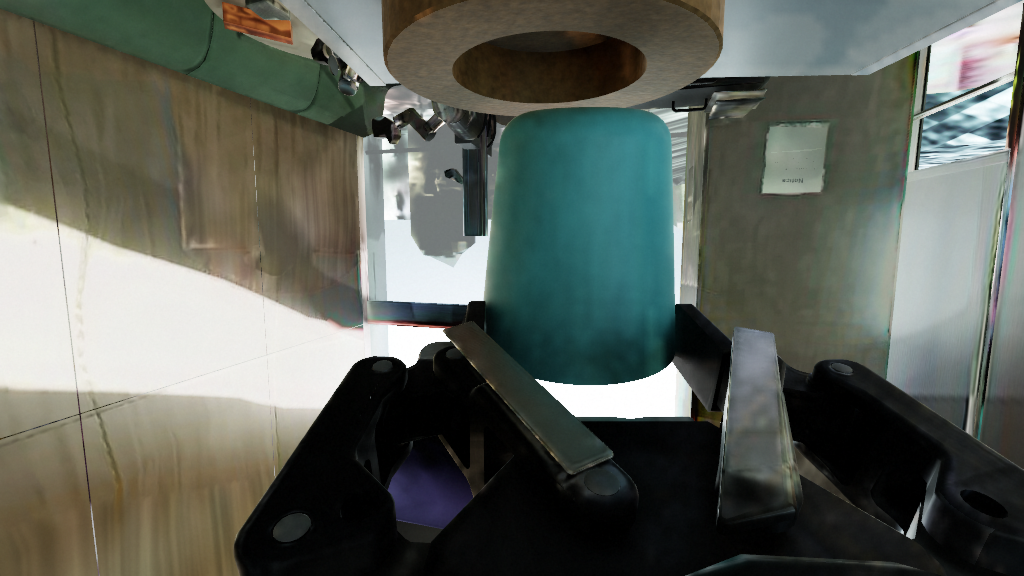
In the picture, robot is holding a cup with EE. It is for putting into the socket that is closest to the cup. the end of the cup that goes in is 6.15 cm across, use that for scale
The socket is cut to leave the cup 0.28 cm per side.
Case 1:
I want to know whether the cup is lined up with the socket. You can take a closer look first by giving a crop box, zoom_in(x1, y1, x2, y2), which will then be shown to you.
zoom_in(270, 0, 790, 520)
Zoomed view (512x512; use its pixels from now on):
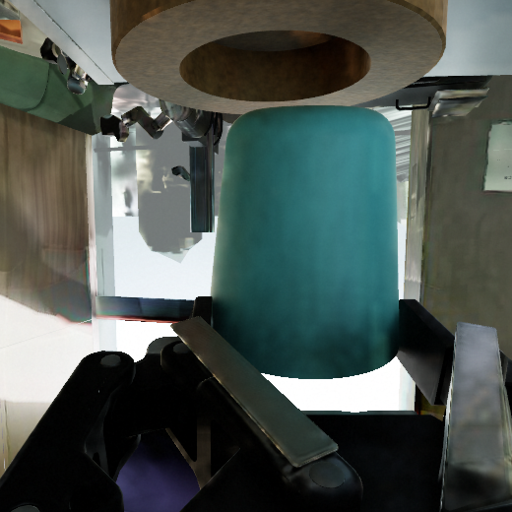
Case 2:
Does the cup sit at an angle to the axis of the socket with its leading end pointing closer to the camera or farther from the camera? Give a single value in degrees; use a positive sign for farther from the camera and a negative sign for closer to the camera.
-10
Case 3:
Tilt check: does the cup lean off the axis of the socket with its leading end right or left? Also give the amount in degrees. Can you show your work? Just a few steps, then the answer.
Leading end at (309, 111)
50 mm back along its center line: (303, 250)
If it were straight, that would be at (307, 253)
The difference has a component of 3.1 px left
At about 2.7 px/mm, that's 3.1 / 2.7 = 1.1 mm
Its rear end leans asin(1.1 / 50) = 1° that way, so its leading end points right
Answer: right, 1°
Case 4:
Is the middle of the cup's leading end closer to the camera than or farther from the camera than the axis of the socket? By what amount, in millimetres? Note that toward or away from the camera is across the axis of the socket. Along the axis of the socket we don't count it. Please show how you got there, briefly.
Leading end at (309, 111), socket at (273, 73)
Gap along the axis ≈ 14.3 mm
Pushed straight in, it lands at (310, 68)
Its miss has a component of 3.7 px closer to the camera
Scale that way ≈ 1.05 px/mm
Offset = 3.7 / 1.05 = 3.5 mm
Answer: closer, 3.5 mm
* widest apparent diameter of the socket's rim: 192 px
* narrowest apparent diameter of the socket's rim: 71 px
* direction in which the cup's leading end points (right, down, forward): [0.00, -0.96, -0.28]
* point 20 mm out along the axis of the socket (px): (273, 131)
